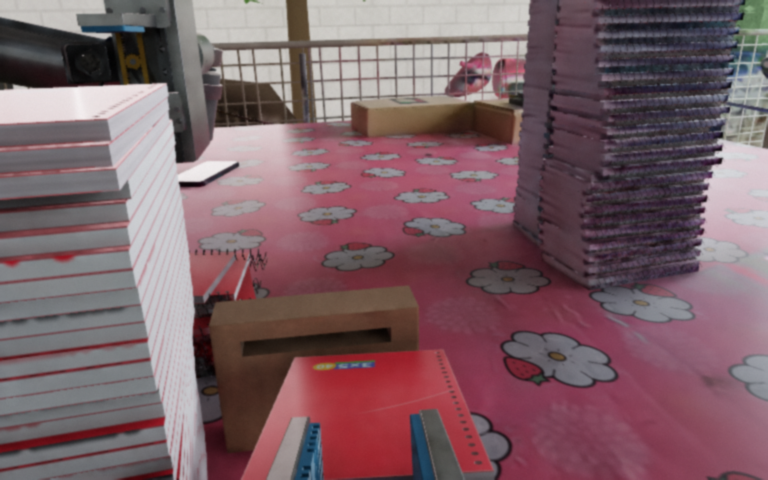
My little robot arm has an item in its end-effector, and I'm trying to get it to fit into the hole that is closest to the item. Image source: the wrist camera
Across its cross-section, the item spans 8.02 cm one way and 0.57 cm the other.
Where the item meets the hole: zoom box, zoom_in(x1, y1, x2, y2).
zoom_in(200, 100, 580, 480)
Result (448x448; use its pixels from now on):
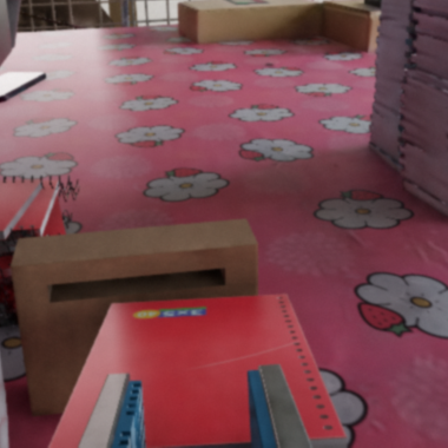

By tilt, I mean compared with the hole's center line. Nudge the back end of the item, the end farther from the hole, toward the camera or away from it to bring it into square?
Away from it

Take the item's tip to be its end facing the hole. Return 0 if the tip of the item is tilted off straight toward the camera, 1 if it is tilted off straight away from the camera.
1

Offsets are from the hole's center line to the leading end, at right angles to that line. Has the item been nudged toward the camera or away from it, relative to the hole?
Away from it

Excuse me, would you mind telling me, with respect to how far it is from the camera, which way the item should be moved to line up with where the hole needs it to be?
Nearer the camera

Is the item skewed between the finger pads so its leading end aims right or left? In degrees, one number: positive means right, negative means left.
0

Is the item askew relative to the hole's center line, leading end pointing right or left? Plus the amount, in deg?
6° right

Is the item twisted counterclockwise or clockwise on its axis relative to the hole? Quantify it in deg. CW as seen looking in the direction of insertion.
0°

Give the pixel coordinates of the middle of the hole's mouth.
(138,285)

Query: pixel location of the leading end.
(199,304)

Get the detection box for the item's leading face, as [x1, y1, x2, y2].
[111, 293, 287, 315]

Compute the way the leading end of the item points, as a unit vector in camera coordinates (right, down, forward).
[-0.02, -0.10, 0.99]

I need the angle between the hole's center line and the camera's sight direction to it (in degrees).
29

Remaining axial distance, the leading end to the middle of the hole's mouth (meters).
0.0186 m

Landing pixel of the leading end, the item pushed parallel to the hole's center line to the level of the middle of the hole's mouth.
(194,284)

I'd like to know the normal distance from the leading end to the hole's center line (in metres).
0.0271
